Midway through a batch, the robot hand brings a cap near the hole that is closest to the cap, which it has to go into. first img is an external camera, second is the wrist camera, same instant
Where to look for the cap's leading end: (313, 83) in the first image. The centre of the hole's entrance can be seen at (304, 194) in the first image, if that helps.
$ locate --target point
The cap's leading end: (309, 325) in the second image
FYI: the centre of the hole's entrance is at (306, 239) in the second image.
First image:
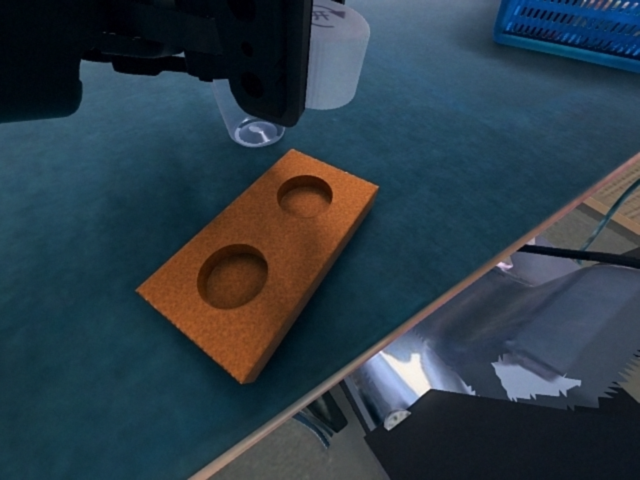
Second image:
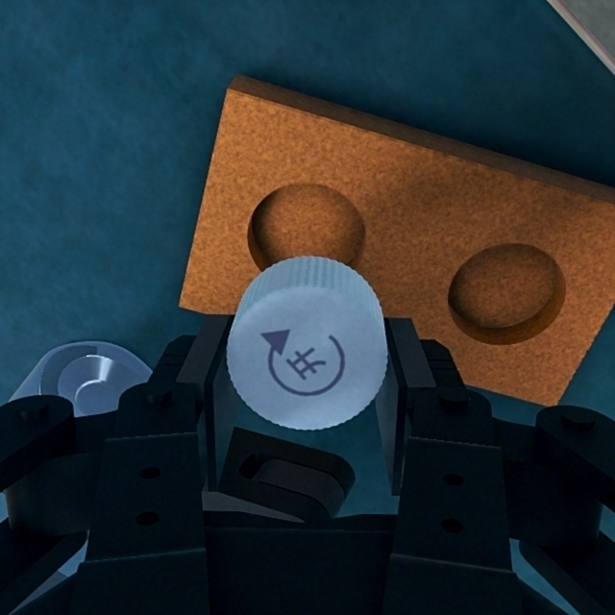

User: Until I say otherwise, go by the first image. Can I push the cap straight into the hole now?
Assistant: Not yet. Tilt the cap's tail end 8° to the left and 4° further from the camera, pivoting on its leading end. Shift the cap 7.1 mm to the left and 7.4 mm further from the camera. Then push it straight in.
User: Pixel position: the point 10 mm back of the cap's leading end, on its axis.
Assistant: (316, 50)
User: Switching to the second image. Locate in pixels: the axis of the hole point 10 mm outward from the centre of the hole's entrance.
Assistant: (304, 253)
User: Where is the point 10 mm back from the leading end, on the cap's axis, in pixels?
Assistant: (308, 344)
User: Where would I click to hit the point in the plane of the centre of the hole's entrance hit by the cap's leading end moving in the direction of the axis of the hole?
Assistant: (321, 211)
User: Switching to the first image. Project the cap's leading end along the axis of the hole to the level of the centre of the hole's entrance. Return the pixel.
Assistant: (316, 202)
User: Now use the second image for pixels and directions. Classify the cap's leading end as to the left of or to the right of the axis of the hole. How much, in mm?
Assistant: 3.4 mm right
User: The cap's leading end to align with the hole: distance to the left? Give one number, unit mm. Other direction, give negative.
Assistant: 3.4
